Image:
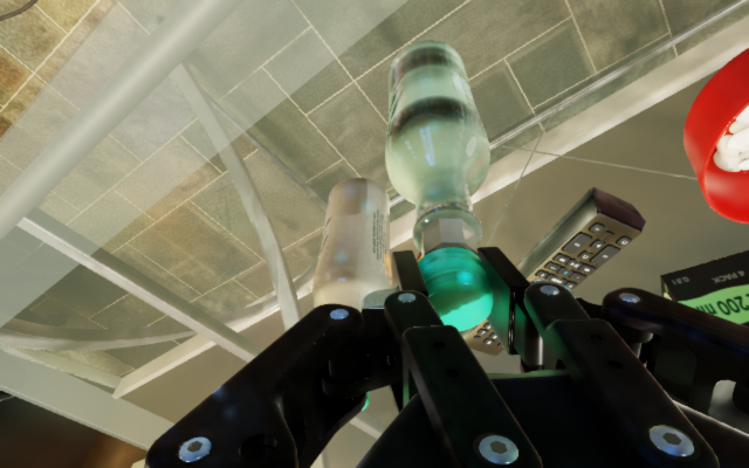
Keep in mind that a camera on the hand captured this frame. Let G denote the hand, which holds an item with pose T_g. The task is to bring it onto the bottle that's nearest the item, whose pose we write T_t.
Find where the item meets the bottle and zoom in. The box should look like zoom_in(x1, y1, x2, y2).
zoom_in(380, 200, 510, 330)
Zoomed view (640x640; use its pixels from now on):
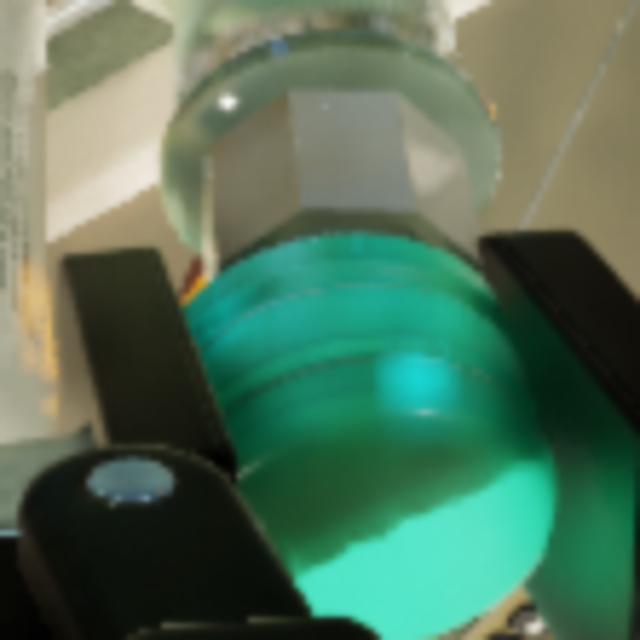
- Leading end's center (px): [328, 363]
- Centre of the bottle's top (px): [346, 306]
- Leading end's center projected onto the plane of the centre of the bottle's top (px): [322, 311]
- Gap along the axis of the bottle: 0.51 cm
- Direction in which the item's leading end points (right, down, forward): [-0.06, -0.65, 0.76]
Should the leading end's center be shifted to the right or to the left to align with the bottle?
Right
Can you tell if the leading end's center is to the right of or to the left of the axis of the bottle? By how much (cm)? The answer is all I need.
0.18 cm left
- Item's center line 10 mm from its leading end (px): [354, 468]
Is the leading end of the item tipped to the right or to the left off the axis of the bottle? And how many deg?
5.1° left
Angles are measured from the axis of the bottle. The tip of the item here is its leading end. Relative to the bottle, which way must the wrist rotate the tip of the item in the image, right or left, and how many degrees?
Right, 5.1 degrees
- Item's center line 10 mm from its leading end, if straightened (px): [341, 470]
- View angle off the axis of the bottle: 45.7°
